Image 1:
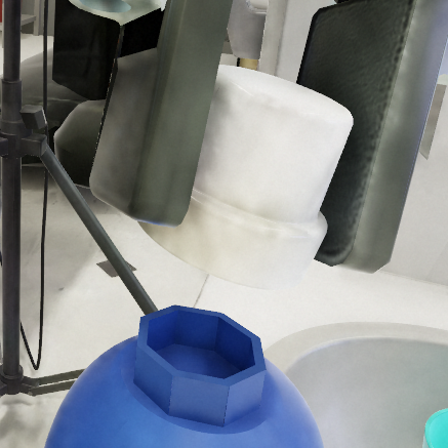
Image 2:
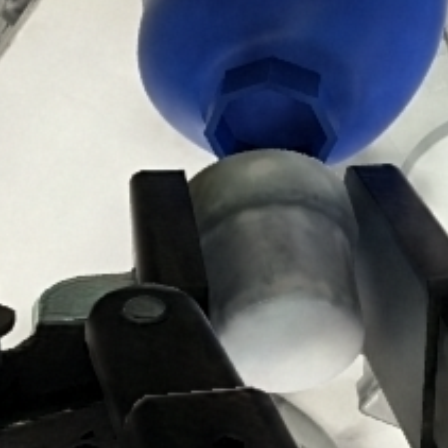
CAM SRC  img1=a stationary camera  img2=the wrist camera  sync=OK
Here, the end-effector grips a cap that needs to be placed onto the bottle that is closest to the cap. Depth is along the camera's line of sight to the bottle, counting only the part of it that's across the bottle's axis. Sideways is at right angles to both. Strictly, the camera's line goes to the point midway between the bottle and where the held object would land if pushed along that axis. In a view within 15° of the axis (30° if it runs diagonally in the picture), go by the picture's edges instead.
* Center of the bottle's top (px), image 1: [199, 341]
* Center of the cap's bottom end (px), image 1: [214, 238]
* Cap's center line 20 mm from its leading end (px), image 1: [269, 112]
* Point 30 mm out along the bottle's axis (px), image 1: [223, 159]
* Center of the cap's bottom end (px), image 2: [259, 214]
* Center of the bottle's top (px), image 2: [269, 136]
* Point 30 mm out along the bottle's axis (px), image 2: [249, 275]
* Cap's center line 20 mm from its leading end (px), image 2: [284, 324]
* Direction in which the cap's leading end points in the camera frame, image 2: [-0.01, -0.59, 0.81]
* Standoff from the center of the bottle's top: 1.8 cm
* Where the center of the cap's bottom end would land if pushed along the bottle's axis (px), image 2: [269, 137]
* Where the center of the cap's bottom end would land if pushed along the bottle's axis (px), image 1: [200, 341]
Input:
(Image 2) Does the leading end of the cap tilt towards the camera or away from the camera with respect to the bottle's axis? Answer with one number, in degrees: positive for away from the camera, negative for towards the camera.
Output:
-1
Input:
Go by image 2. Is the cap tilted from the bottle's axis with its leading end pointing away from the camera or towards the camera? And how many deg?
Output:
Towards, 1 degree
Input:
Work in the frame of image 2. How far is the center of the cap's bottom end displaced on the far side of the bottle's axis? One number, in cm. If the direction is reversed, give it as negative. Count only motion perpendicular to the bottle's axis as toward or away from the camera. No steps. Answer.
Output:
0.0
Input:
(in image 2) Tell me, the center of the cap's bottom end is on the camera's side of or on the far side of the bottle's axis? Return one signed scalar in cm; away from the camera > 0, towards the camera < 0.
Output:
0.0
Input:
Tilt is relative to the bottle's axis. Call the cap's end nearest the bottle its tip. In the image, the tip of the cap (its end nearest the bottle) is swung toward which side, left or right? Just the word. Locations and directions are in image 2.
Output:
left
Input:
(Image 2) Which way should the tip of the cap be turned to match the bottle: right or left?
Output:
Right
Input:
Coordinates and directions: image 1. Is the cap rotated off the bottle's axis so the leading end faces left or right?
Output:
Left
